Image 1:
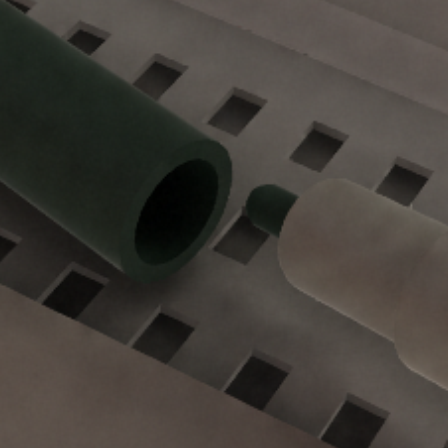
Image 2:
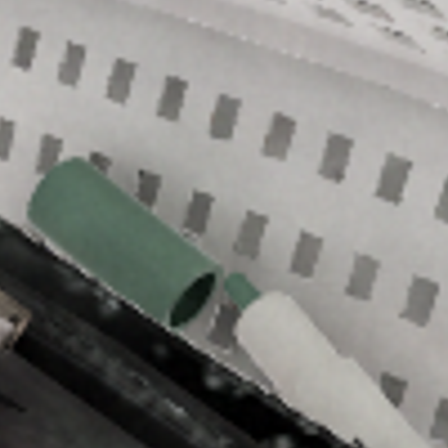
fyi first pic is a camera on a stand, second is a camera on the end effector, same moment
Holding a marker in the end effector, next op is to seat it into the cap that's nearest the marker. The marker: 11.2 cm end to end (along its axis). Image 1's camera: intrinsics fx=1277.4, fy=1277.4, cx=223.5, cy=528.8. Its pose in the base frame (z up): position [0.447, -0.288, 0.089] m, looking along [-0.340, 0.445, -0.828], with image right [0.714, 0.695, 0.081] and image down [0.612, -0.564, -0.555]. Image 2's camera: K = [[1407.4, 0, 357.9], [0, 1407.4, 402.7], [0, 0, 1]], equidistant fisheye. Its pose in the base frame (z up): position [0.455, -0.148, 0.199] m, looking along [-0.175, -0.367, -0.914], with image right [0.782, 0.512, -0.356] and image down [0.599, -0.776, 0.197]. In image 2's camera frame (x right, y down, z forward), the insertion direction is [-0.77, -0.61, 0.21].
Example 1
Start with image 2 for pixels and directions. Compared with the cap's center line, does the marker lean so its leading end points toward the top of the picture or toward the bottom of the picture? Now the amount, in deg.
11° up
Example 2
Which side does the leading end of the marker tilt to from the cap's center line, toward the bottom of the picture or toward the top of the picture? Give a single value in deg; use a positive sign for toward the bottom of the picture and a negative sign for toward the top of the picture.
-11
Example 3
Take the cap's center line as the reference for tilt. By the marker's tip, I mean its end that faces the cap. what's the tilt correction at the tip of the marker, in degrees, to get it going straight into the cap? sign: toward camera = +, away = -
+11°
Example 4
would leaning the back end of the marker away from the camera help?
yes
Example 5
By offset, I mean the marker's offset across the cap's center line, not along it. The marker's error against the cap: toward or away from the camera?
Toward
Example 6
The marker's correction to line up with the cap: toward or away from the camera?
Away
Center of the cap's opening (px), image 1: (177, 213)
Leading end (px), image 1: (255, 200)
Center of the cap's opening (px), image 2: (192, 300)
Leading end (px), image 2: (230, 277)
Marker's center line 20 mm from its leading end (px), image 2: (307, 371)
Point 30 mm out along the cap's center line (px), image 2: (344, 421)
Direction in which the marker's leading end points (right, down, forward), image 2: [-0.59, -0.71, 0.39]
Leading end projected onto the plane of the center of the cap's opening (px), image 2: (214, 264)
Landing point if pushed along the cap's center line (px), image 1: (229, 182)
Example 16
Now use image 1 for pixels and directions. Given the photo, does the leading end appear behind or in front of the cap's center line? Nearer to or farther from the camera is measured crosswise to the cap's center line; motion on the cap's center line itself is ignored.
Behind
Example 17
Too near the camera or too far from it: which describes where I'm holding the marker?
Too far from it.
